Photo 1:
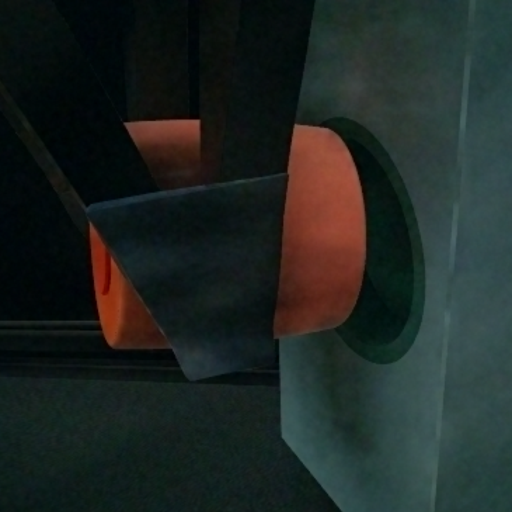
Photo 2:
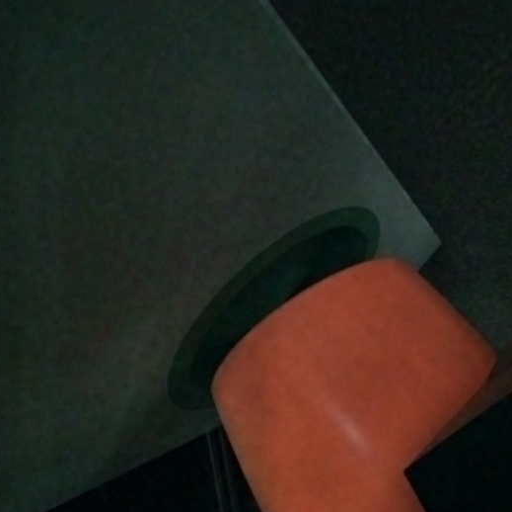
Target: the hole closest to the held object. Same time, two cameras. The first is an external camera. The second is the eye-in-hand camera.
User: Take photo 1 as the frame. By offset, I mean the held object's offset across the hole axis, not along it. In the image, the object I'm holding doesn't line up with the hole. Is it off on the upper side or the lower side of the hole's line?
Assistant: upper
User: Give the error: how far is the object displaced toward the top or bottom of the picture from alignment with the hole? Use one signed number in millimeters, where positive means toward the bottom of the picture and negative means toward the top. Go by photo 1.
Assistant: -3.8 mm
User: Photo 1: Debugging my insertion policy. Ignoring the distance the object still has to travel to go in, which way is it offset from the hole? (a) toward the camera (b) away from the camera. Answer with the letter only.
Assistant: a
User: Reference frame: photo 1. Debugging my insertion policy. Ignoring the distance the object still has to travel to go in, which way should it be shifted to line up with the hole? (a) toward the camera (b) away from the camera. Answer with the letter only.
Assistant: b
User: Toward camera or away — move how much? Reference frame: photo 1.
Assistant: 6.7 mm away from the camera.
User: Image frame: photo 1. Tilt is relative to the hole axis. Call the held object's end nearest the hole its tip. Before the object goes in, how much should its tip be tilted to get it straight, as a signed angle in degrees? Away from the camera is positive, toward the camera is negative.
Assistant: +4°
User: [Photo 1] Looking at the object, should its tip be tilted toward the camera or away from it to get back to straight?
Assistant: away
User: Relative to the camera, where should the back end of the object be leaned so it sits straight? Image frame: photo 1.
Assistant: Toward the camera
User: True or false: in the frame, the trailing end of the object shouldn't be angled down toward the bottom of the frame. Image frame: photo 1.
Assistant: False
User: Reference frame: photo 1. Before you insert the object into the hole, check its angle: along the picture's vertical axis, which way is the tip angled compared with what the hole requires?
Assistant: Down
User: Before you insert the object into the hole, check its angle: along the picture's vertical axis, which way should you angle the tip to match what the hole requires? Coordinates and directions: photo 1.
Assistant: Up
